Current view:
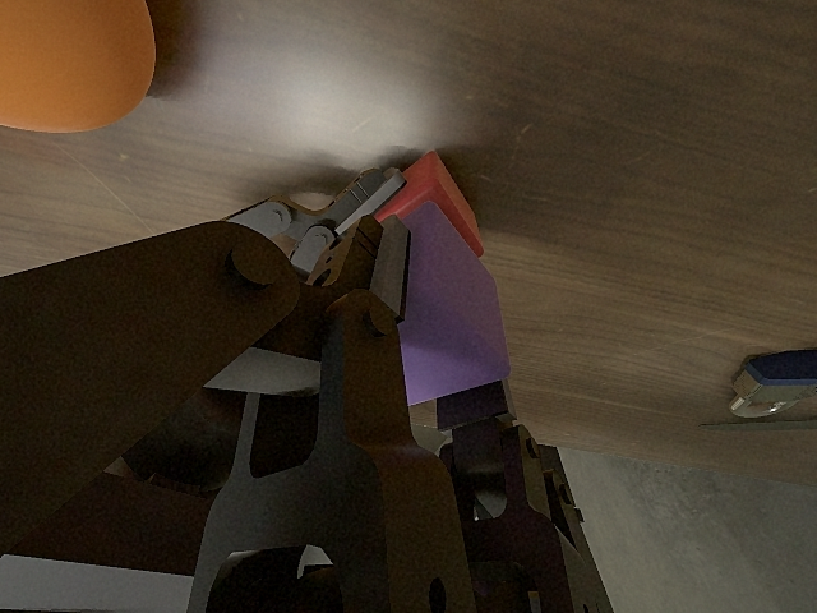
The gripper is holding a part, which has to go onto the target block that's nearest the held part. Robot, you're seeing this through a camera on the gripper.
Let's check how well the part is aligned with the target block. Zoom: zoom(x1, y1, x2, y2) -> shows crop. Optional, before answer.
zoom(270, 90, 640, 460)
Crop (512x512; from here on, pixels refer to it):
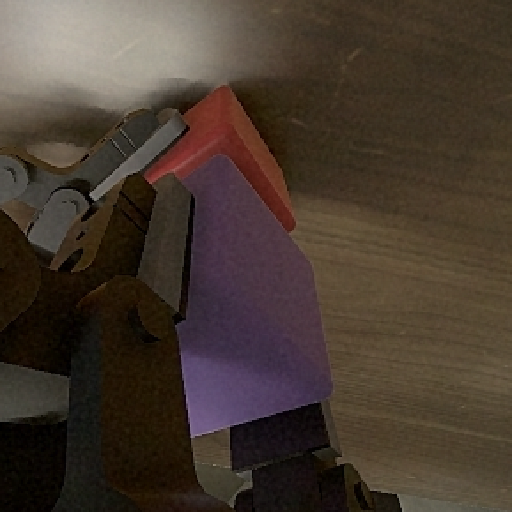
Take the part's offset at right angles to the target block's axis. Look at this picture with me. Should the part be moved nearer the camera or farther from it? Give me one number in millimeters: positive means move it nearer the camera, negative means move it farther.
-3 mm
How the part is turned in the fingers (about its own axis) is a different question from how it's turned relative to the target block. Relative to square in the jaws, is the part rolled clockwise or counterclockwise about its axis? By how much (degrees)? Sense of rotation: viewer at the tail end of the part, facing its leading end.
counterclockwise, 1 deg
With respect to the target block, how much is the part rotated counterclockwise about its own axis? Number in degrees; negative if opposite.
2
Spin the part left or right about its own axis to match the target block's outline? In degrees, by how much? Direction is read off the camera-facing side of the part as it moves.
right, 2 deg
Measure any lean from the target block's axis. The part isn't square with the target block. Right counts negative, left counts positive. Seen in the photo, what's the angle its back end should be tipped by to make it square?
-3°
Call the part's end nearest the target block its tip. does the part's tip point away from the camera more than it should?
no
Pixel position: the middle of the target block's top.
[210, 217]
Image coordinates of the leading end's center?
[207, 249]
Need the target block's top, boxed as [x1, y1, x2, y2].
[119, 124, 298, 285]
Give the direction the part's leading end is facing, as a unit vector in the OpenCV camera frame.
[0.09, -0.71, 0.69]
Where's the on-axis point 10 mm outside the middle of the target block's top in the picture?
[209, 234]
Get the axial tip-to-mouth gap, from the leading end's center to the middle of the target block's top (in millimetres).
22 mm
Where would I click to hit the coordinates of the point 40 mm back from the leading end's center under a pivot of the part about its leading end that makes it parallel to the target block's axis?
[203, 368]
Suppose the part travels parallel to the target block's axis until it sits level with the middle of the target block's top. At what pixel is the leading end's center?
[208, 209]
